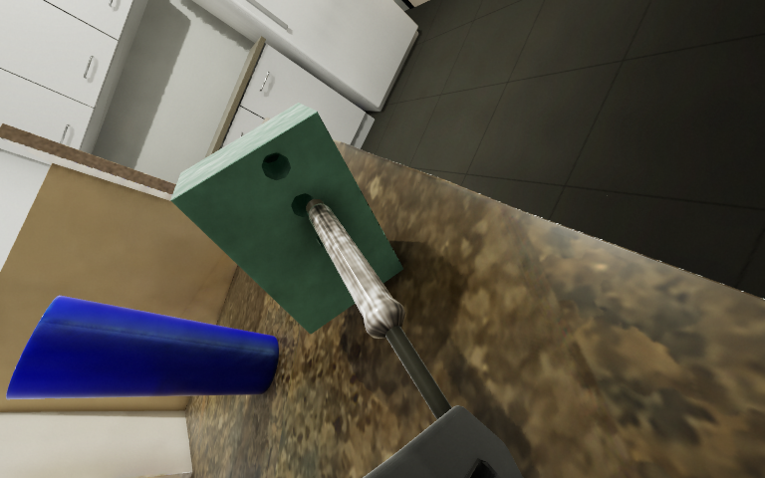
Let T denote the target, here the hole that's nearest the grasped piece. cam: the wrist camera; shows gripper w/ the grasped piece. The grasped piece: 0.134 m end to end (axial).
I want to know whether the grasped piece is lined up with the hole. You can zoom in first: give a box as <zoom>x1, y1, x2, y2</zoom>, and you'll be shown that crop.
<zoom>250, 150, 350, 250</zoom>
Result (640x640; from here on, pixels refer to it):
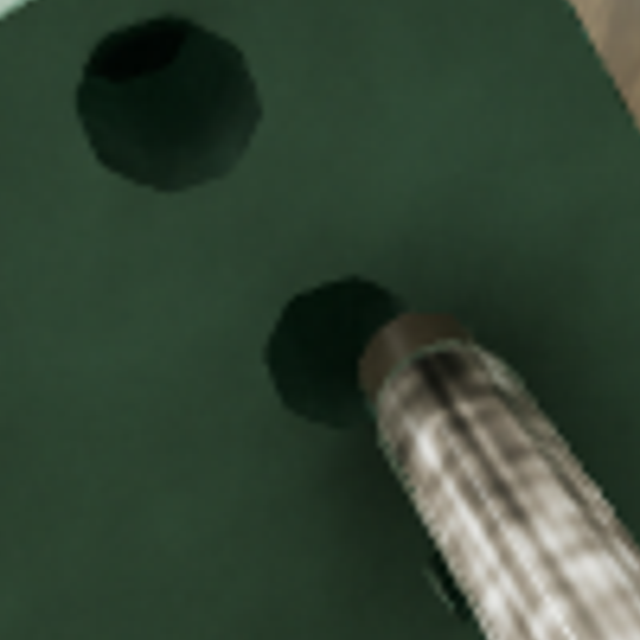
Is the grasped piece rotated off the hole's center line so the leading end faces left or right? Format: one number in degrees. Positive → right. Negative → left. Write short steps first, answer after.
Leading end at (413, 353)
20 mm back along its center line: (514, 515)
If it were straight, that would be at (488, 467)
The difference has a component of 22.9 px right
At about 15.52 px/mm, that's 22.9 / 15.52 = 1.5 mm
Its back end leans asin(1.5 / 20) = 4° that way, so its leading end points left
Final answer: -4
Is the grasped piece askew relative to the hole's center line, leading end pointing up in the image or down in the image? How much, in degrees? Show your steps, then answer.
Leading end at (413, 353)
20 mm back along its center line: (514, 515)
If it were straight, that would be at (488, 467)
The difference has a component of 56.4 px down in the image
At about 14.0 px/mm, that's 56.4 / 14.0 = 4.0 mm
Its back end leans asin(4.0 / 20) = 12° that way, so its leading end points up in the image
Final answer: 12° up
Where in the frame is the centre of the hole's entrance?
(348, 354)
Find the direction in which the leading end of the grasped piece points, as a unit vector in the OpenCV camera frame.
[-0.47, -0.60, 0.65]
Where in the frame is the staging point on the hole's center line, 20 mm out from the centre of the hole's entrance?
(415, 469)
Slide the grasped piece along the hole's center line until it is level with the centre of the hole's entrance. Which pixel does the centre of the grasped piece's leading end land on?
(409, 347)
